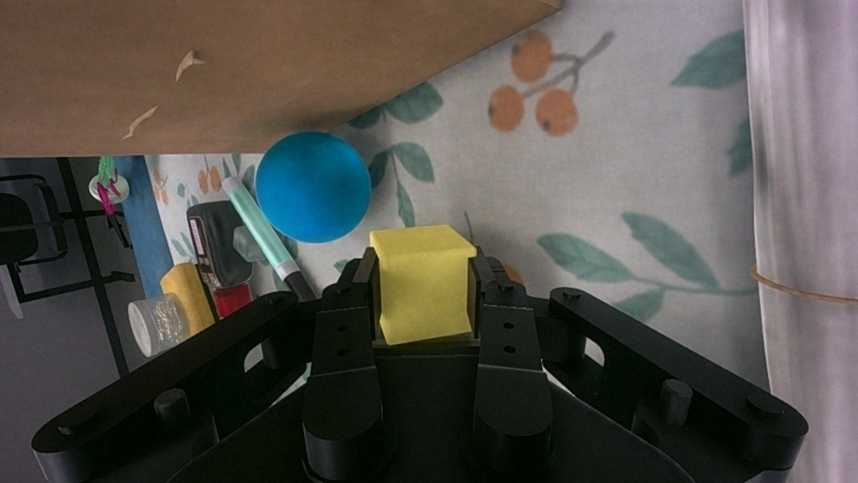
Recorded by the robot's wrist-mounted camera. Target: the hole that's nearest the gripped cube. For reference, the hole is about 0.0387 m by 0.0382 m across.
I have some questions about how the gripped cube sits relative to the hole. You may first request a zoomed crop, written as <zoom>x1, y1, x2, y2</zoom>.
<zoom>330, 210, 530, 410</zoom>
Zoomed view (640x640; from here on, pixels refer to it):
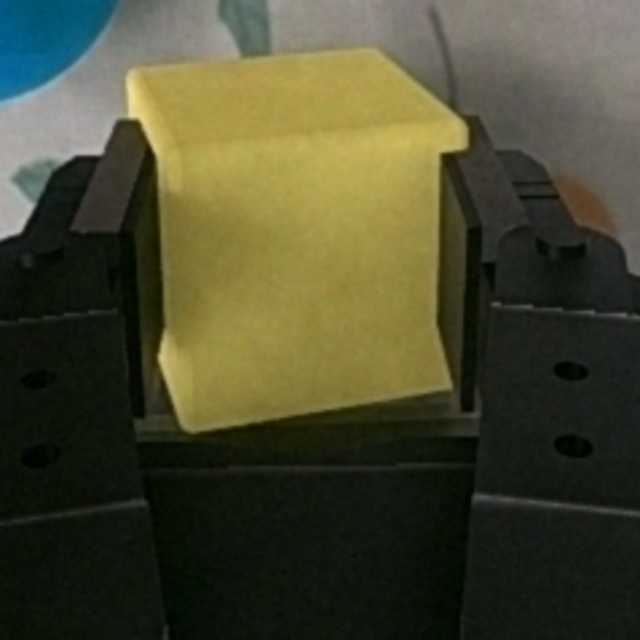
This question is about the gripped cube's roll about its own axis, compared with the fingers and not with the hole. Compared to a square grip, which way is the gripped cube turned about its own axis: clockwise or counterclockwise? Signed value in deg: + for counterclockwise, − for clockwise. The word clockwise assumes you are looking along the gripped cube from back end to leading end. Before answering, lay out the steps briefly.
Across its leading end, its midline runs from [157, 365] to [416, 326]
Square in the fingers, that would run from [156, 347] to [424, 343]
So it's rolled about 15° counterclockwise
Final answer: 15
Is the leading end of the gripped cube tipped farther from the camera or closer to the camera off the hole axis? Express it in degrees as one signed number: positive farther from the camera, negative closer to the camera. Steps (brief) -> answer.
If it were straight, the gripped cube would be seen about 63° from end-on
It's seen about 61° from end-on
Its back end leans 63 - 61 = 2° closer to the camera, so its leading end points farther from the camera
Final answer: 2
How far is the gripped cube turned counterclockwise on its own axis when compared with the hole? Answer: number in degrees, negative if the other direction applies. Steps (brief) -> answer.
Across its leading end, its midline runs from [157, 365] to [416, 326]
Matched to the hole, that would run from [156, 351] to [423, 339]
So it's rolled about 12° counterclockwise
Final answer: 12
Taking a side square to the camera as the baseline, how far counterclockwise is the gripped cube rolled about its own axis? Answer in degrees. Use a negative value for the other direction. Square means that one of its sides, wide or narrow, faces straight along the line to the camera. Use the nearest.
15
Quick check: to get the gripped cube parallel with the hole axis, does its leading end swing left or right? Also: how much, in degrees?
0°
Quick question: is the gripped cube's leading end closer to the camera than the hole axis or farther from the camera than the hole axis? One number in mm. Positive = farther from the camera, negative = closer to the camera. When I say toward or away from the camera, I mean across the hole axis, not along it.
-4.6
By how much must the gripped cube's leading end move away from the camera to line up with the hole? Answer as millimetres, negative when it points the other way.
4.6
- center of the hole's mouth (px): [290, 338]
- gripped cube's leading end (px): [290, 345]
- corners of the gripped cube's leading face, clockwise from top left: [137, 305], [374, 272], [467, 391], [182, 440]
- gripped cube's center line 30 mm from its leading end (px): [287, 136]
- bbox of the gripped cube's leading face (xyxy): [137, 272, 467, 440]
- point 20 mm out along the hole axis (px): [289, 203]
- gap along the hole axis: 1.3 mm
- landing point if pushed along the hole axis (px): [291, 354]
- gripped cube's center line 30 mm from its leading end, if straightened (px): [289, 133]
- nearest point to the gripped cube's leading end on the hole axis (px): [290, 330]
